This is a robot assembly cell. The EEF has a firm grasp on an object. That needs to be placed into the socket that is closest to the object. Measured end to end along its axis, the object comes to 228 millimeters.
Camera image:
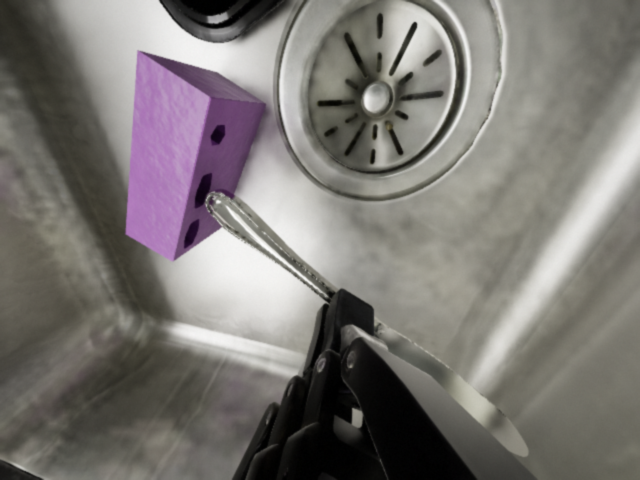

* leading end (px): (208, 195)
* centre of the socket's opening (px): (203, 191)
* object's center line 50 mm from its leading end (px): (277, 250)
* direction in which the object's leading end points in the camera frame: [-0.78, -0.63, 0.02]
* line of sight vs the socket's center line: 65.0°
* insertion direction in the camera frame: [-0.85, -0.53, -0.06]
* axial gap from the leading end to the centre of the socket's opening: 3.4 mm
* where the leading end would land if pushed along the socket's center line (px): (203, 192)

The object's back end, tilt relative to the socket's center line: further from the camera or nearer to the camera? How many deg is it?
nearer, 4.3°

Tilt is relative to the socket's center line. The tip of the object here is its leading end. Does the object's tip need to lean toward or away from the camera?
It needs to lean toward the camera.

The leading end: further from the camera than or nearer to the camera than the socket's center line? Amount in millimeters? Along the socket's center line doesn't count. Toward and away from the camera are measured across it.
further, 1.0 mm

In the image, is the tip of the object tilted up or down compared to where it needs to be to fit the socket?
up
